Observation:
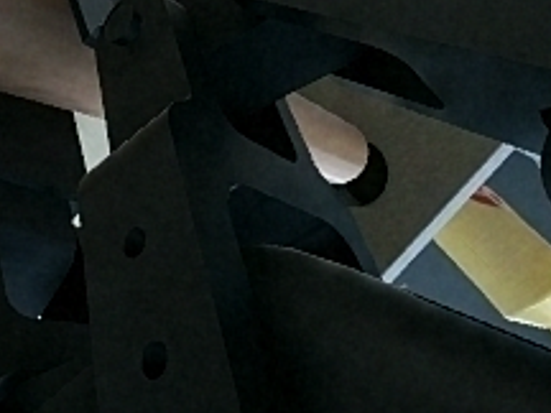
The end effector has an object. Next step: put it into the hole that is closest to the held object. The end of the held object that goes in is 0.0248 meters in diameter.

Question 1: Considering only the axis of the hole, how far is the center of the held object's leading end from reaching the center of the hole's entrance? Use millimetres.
Unclear at this size: roughly 14 to 39 mm. A closer look would settle it.
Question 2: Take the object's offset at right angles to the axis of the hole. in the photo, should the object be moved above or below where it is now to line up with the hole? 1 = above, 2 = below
2
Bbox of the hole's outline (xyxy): [322, 138, 388, 207]
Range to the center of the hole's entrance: 24.3 cm
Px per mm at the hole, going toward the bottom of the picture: 2.3
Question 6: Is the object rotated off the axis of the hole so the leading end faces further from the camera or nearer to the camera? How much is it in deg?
0 degrees
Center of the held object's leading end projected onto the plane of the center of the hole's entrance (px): (359, 156)
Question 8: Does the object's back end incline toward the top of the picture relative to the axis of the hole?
Yes
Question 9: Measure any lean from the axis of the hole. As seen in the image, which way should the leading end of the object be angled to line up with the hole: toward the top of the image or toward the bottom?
top
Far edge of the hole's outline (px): (322, 168)
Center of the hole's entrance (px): (354, 172)
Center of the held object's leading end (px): (339, 153)
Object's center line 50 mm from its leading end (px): (283, 129)
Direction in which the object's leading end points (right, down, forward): [0.51, 0.23, 0.83]
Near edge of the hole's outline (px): (388, 176)
